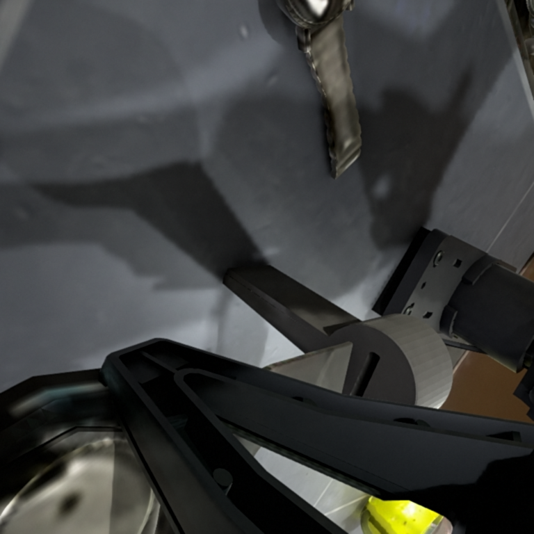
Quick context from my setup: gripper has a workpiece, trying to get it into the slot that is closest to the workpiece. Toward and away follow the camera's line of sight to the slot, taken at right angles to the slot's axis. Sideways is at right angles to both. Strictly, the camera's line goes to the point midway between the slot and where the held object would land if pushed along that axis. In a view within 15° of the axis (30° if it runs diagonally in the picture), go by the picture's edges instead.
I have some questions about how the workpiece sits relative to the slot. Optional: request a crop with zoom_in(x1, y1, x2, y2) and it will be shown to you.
zoom_in(300, 290, 450, 440)
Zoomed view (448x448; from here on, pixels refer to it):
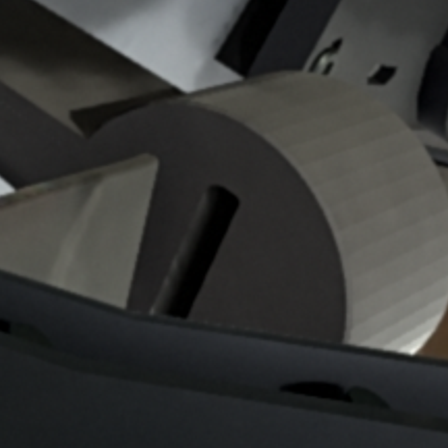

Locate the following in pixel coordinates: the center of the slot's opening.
[187, 272]

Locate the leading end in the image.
[133, 244]

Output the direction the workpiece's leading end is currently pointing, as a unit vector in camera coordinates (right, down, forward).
[0.63, -0.04, 0.78]

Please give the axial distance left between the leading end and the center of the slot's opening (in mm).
8.1

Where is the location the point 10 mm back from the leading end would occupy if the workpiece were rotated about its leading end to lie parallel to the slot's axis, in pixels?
[77, 264]

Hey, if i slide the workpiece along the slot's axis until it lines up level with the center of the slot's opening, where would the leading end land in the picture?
[174, 229]

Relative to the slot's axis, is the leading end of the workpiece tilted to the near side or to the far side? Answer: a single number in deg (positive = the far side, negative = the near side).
4

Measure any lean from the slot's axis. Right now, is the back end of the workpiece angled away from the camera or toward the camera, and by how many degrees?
Toward the camera, 4 degrees

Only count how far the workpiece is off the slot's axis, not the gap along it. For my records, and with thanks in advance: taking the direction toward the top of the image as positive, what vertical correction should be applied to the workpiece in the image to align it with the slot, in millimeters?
-4.9 mm

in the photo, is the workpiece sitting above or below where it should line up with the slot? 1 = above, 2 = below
1

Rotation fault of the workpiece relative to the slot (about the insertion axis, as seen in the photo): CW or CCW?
CCW

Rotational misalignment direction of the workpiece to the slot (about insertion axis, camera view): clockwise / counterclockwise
counterclockwise

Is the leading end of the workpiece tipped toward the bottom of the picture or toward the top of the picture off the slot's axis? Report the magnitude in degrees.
1 degree up

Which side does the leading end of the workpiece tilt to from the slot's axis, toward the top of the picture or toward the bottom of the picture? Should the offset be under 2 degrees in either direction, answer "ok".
ok
